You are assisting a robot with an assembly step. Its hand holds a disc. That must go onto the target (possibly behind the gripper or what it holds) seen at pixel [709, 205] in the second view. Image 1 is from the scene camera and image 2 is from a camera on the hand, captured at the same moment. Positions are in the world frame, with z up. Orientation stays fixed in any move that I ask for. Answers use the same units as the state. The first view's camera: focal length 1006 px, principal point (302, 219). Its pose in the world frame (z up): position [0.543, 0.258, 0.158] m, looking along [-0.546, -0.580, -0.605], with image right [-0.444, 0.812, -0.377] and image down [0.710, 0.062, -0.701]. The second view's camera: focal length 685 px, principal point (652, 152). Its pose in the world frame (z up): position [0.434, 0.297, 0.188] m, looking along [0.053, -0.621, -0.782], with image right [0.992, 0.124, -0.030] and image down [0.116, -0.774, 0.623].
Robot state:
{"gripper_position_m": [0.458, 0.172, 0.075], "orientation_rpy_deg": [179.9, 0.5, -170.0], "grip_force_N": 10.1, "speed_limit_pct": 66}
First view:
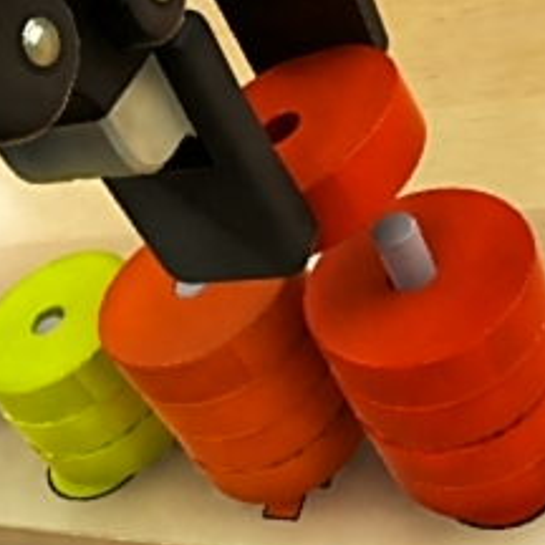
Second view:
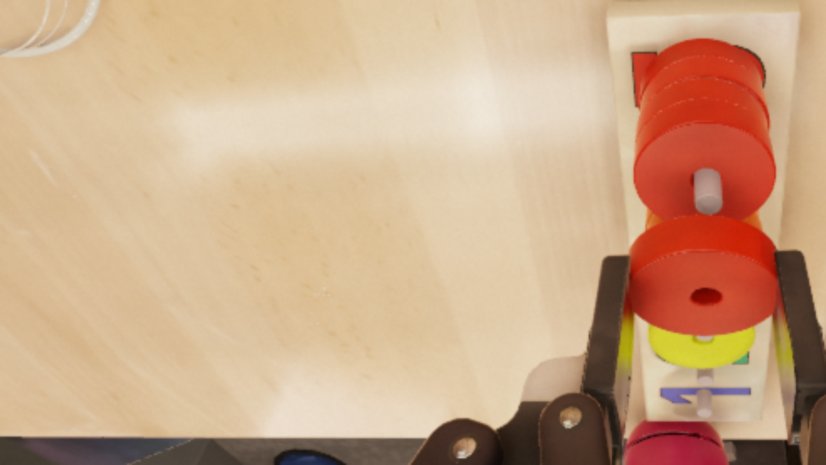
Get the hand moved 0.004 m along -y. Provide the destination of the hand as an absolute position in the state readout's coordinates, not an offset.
[0.458, 0.168, 0.075]
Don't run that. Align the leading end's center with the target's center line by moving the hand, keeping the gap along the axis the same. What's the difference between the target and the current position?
[0.000, 0.010, 0.000]
